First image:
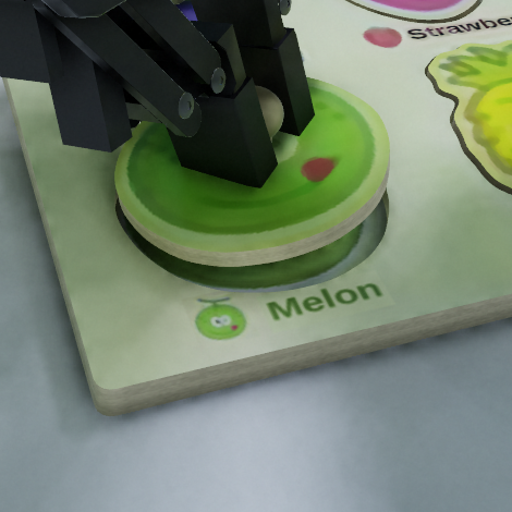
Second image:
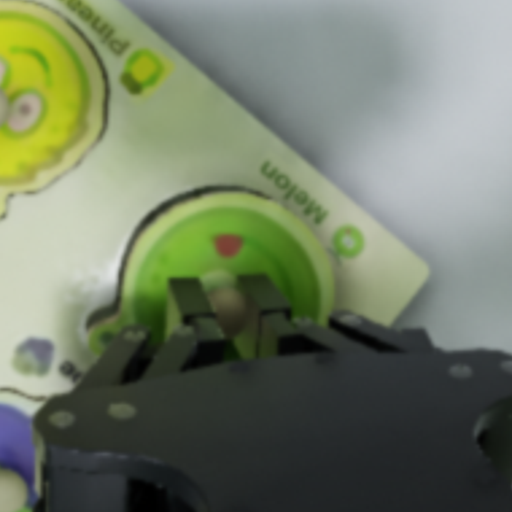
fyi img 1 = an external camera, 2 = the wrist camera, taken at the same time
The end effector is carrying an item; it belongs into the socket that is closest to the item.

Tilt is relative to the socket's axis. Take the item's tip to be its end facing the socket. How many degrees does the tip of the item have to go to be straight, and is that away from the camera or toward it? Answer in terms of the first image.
2.4°, toward the camera
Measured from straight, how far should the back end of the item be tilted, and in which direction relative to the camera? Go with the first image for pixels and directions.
2.4°, away from the camera
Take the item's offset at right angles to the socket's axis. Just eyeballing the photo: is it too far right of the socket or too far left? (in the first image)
It's too far left.
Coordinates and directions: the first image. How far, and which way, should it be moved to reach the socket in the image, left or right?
0.7 mm right
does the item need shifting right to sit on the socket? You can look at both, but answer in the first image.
yes
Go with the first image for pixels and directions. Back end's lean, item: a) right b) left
b
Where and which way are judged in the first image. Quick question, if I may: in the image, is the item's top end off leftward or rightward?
It is off 9.6° leftward.
